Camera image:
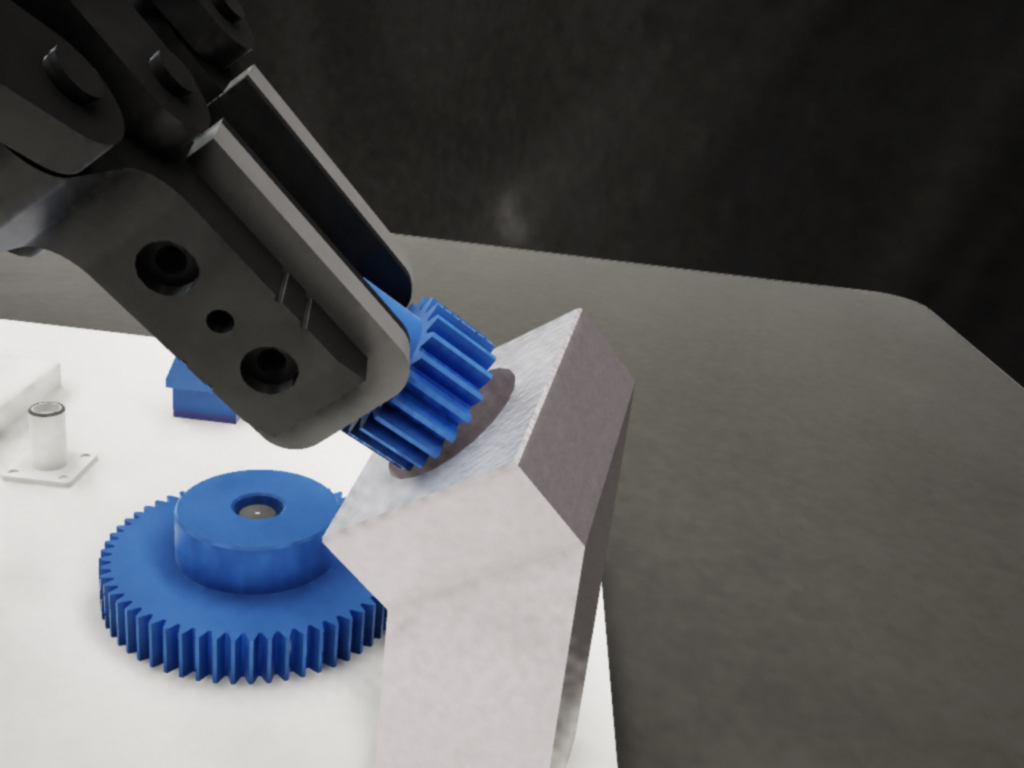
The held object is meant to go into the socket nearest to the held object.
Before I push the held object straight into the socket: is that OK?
Not yet. Tilt the held object's back end 14.6° right and 3.2° away from the camera, pivoting on its leading end. Shift the held object 1.0 mm left and 3.5 mm away from the camera. Then guide it straight in.
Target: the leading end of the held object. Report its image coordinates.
(444, 403)
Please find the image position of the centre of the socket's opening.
(451, 421)
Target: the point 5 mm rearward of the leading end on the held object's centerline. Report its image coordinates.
(417, 384)
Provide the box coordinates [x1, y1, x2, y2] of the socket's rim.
[389, 368, 515, 478]
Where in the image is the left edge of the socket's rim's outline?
(389, 473)
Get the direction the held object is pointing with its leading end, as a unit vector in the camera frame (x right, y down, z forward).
[0.74, 0.53, 0.41]
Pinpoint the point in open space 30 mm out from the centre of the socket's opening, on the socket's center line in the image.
(318, 264)
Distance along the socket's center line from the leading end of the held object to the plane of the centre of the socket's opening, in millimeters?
4.1 mm
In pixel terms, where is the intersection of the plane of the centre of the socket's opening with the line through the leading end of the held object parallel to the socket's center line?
(461, 423)
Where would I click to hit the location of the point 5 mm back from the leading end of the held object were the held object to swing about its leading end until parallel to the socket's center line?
(422, 377)
